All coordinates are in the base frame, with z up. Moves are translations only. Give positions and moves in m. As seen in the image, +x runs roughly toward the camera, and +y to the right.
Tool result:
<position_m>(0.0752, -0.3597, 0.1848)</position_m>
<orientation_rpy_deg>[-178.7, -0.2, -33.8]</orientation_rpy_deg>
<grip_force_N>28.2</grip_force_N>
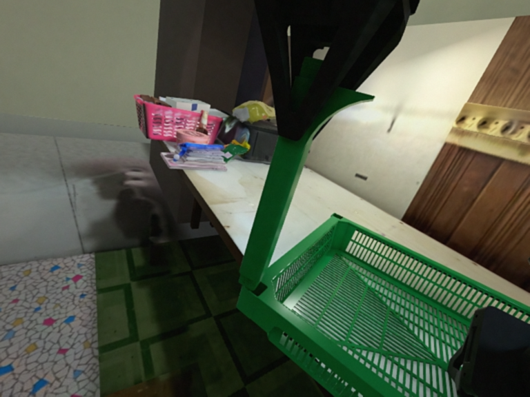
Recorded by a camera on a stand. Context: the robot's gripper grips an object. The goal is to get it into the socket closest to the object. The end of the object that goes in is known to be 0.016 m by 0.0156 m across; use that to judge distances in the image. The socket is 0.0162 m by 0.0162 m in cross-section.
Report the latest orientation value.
[-178.7, -0.2, -33.8]
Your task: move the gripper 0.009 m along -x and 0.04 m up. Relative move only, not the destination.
(-0.0090, 0.0000, 0.0400)
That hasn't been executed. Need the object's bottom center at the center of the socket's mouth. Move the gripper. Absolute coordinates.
(0.0746, -0.3530, 0.1800)
